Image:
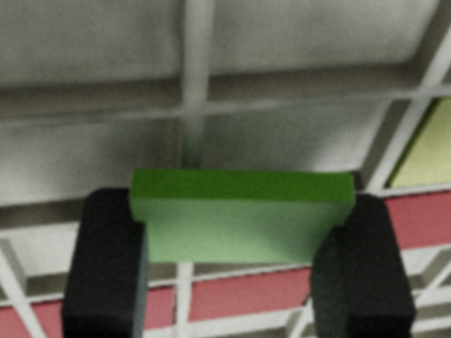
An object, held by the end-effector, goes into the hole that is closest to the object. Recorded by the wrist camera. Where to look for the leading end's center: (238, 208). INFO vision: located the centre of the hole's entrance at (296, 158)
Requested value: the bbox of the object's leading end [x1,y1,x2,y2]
[131, 168, 353, 238]
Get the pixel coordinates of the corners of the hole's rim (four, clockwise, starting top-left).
(204, 114), (414, 97), (365, 191), (196, 209)
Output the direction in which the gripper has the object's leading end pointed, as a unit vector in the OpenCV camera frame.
[-0.02, -0.83, 0.56]
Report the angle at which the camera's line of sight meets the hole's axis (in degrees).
63°
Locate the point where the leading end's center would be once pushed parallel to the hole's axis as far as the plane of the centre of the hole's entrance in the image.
(232, 166)
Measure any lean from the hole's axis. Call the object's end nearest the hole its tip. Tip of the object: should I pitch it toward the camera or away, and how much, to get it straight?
Away, 3°
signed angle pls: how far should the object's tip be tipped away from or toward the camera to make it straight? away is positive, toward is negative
+3°
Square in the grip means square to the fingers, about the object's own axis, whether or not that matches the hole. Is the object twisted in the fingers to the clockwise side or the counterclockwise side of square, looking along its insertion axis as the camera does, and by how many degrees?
the counterclockwise side, 2 degrees
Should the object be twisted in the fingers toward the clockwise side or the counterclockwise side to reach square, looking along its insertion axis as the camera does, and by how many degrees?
the clockwise side, 2 degrees
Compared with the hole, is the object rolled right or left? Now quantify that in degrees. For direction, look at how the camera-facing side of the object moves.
left, 2°
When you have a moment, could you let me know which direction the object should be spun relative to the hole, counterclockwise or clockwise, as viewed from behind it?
Clockwise
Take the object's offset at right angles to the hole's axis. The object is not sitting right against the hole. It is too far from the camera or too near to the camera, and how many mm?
Too near to the camera, by 1.0 mm.
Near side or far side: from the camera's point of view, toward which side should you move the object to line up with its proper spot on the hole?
Far side
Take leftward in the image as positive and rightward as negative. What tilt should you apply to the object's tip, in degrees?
9°
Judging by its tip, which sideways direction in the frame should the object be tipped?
Left
